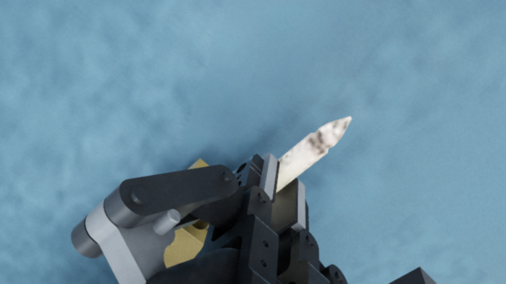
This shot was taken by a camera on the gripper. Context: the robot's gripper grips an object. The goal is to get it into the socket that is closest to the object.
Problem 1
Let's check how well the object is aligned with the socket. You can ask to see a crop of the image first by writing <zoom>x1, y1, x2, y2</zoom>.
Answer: <zoom>160, 170, 260, 270</zoom>
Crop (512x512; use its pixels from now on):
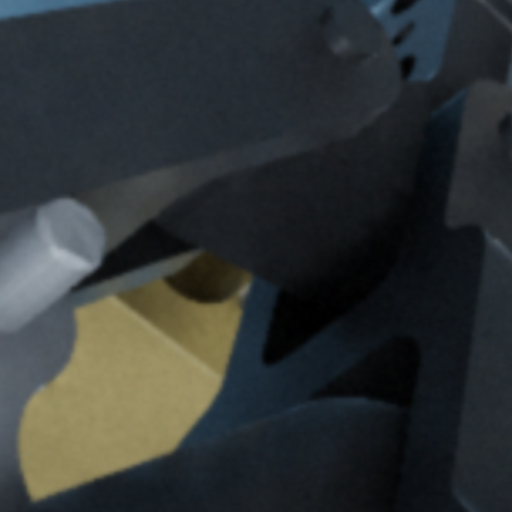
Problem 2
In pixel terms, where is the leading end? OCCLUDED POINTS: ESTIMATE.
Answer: [254, 308]
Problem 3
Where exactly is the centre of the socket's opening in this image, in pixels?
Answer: [193, 246]
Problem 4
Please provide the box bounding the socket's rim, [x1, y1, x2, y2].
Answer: [141, 189, 244, 303]
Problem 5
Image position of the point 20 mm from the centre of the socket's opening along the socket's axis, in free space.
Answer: [309, 157]
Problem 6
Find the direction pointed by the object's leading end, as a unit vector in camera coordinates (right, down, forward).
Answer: [-0.71, 0.61, 0.34]
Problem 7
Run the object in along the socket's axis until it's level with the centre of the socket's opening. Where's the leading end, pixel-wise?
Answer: [244, 315]
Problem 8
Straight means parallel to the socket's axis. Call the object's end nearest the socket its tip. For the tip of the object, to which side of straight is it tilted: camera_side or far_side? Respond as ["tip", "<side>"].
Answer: ["tip", "camera_side"]
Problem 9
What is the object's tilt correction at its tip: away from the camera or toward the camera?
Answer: The tip needs 11.2° away from the camera.
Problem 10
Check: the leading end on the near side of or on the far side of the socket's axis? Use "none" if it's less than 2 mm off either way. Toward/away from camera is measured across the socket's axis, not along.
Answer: none
